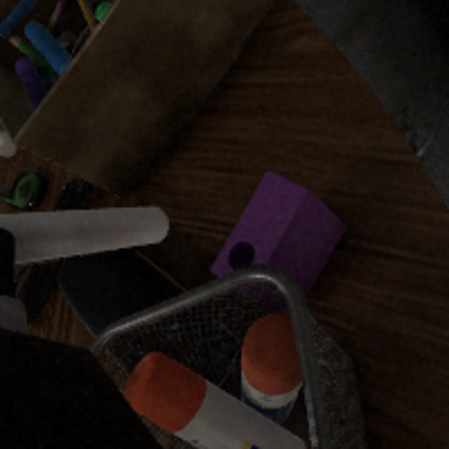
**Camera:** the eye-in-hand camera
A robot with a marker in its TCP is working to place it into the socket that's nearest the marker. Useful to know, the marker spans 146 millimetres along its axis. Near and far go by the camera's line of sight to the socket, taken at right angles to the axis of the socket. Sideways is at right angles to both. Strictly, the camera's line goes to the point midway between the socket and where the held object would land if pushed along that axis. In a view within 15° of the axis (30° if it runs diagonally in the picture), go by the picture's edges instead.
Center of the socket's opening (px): x=241, y=257
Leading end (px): x=155, y=224
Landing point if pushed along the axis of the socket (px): x=242, y=270
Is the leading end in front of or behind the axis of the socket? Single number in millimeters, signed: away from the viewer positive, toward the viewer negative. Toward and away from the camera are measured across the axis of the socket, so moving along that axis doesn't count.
-4
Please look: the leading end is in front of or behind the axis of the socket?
In front
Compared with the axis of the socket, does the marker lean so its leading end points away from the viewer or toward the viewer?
Away
